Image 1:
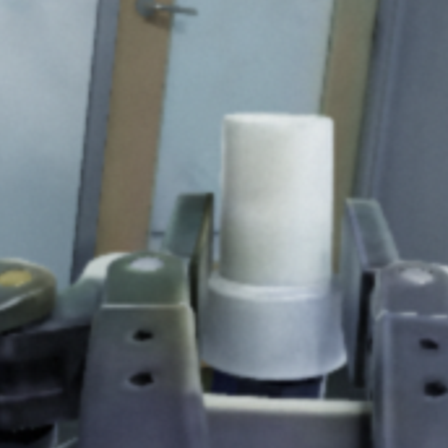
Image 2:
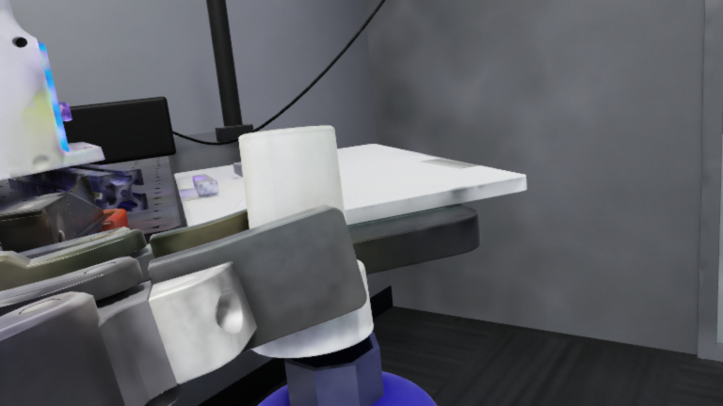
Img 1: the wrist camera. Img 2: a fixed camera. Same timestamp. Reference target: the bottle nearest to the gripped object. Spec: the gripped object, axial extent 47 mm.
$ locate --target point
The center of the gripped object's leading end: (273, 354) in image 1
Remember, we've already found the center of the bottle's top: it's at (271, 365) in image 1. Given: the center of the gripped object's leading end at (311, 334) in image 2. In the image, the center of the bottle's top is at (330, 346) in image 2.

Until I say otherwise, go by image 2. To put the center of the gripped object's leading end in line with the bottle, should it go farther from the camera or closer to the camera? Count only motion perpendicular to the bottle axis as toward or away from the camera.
Farther

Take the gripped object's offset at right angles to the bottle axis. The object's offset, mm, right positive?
-4.1 mm

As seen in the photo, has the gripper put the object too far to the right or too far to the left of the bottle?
It has put it too far to the left.

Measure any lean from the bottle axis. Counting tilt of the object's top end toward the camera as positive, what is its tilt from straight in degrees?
-6.1°

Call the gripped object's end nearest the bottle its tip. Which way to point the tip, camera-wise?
Away from the camera.
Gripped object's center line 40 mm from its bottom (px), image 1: (277, 152)
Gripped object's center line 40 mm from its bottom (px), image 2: (291, 162)
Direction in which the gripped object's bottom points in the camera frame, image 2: [0.11, 0.99, 0.09]
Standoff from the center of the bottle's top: 3.9 mm
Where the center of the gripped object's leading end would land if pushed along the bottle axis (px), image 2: (313, 350)
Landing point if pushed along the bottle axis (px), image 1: (271, 373)

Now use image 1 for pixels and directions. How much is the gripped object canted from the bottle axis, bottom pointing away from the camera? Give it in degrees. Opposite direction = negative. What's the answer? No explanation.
-1.1

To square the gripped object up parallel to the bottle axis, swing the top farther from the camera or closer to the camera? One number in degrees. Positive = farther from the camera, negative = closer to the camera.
-1.1
